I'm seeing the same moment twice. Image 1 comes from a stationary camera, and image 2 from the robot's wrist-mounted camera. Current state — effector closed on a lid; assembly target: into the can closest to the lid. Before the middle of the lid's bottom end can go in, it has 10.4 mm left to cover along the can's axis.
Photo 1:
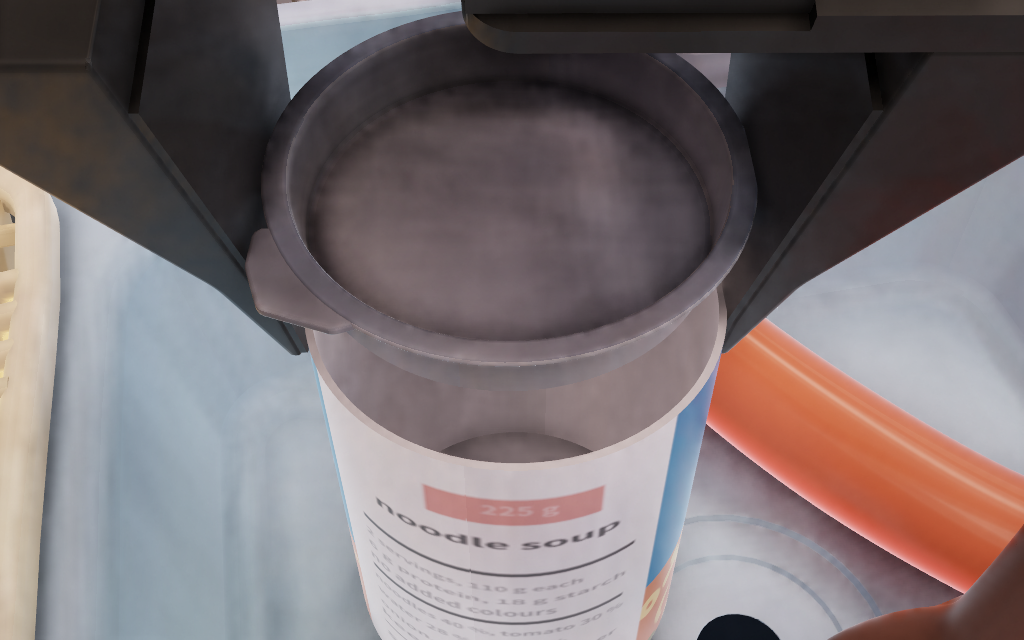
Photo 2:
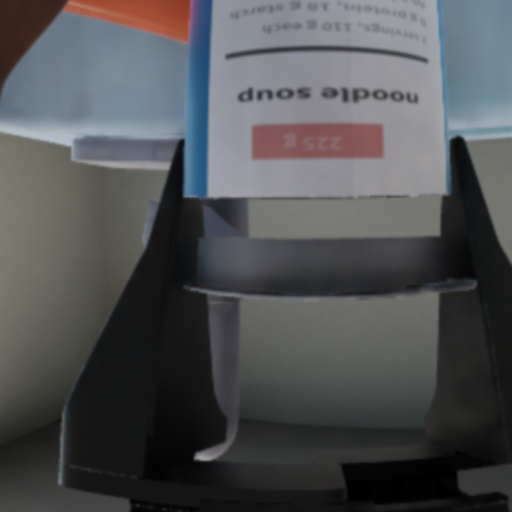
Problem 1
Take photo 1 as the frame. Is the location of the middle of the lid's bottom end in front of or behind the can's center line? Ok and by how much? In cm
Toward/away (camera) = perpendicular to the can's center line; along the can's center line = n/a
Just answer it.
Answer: Behind, 0.51 cm
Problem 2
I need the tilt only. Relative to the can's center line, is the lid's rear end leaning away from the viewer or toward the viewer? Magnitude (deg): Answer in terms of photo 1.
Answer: Toward, 5 deg
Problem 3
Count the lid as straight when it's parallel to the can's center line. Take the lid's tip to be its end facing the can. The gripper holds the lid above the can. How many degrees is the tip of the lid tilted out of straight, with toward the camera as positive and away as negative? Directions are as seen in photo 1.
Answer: -5°
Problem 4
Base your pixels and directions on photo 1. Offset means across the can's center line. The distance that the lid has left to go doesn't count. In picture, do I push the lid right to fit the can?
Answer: Yes
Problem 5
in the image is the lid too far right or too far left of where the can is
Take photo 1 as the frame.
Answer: too far left
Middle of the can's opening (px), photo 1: (515, 294)
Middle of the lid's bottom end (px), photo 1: (509, 218)
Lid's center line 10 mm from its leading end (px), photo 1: (509, 169)
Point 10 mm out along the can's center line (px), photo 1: (515, 245)
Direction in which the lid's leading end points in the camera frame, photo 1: [0.00, 0.60, 0.80]
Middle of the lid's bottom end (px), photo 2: (321, 240)
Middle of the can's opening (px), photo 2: (317, 198)
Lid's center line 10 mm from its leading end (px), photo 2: (322, 281)
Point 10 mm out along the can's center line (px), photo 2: (318, 240)
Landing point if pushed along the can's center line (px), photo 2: (320, 198)
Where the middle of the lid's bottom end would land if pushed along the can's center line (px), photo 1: (510, 269)
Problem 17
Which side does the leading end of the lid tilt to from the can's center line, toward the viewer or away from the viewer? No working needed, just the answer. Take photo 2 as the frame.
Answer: Away
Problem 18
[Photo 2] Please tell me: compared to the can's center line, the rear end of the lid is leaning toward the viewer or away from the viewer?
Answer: Toward
